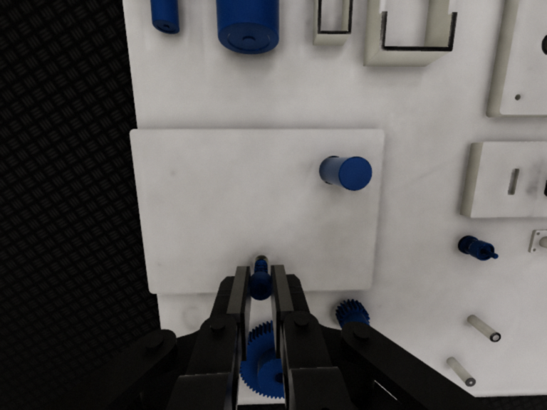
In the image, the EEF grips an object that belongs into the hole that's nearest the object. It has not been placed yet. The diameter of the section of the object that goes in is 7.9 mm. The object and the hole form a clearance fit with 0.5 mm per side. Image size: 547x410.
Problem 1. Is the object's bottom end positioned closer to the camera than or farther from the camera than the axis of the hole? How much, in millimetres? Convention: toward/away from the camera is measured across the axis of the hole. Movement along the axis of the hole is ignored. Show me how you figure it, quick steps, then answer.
Leading end at (261, 264), hole at (261, 261)
Gap along the axis ≈ 7.6 mm
Pushed straight in, it lands at (261, 259)
Its miss has a component of 2.3 px closer to the camera
Scale that way ≈ 1.42 px/mm
Offset = 2.3 / 1.42 = 1.6 mm
Final answer: Closer, 1.6 mm

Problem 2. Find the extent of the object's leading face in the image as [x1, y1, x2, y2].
[254, 258, 267, 270]

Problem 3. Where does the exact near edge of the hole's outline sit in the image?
(261, 255)

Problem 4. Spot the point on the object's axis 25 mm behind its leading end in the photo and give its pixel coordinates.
(260, 286)

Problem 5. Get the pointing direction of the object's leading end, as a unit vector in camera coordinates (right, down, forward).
[-0.05, -0.19, 0.98]

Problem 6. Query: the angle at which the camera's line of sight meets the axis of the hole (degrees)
25 degrees

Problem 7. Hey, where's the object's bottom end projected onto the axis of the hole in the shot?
(261, 267)

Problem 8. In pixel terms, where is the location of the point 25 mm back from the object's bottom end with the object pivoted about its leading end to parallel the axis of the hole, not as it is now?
(259, 286)
